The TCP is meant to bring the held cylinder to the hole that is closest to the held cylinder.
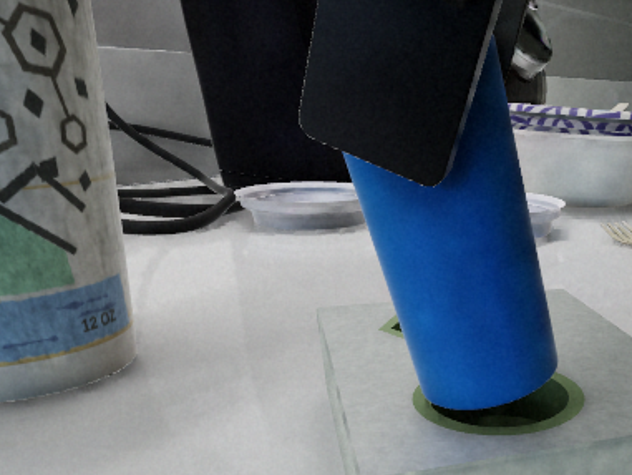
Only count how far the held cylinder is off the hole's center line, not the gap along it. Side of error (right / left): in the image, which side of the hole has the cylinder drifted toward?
Left
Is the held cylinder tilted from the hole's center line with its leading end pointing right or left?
right
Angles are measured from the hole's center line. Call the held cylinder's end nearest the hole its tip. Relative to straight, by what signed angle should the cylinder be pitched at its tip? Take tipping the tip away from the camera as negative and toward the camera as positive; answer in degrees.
+5°
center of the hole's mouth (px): [499, 395]
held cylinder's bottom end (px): [490, 373]
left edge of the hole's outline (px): [428, 395]
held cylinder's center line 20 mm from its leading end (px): [467, 284]
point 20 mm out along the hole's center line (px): [499, 305]
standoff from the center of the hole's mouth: 5.3 mm
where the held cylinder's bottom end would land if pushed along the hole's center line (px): [490, 396]
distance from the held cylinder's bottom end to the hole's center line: 2.0 mm
